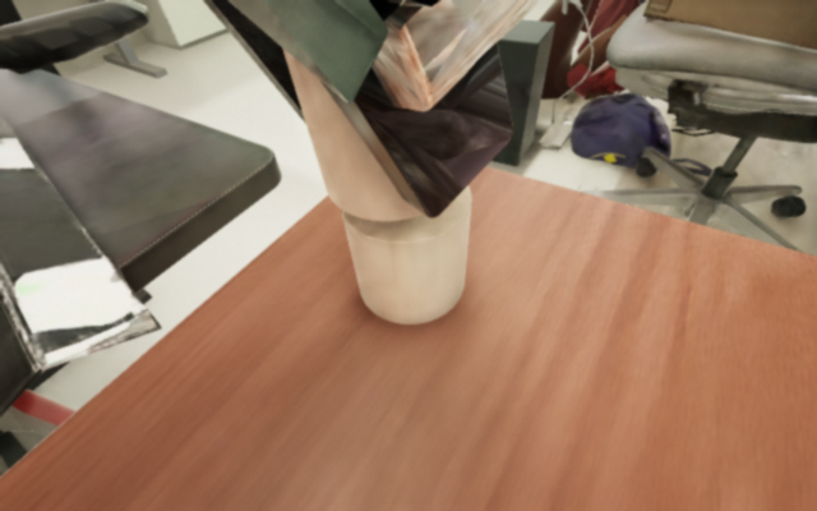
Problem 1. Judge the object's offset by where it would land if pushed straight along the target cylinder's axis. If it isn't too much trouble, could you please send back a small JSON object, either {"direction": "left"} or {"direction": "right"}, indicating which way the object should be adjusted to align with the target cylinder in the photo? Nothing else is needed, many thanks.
{"direction": "right"}
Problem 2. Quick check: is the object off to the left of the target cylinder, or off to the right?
It's off to the left.
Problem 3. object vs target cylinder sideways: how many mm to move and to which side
2 mm, right
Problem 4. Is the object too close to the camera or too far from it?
Too far
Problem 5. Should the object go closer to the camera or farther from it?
Closer
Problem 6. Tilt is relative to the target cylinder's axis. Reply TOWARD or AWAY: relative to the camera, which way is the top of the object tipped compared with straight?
TOWARD
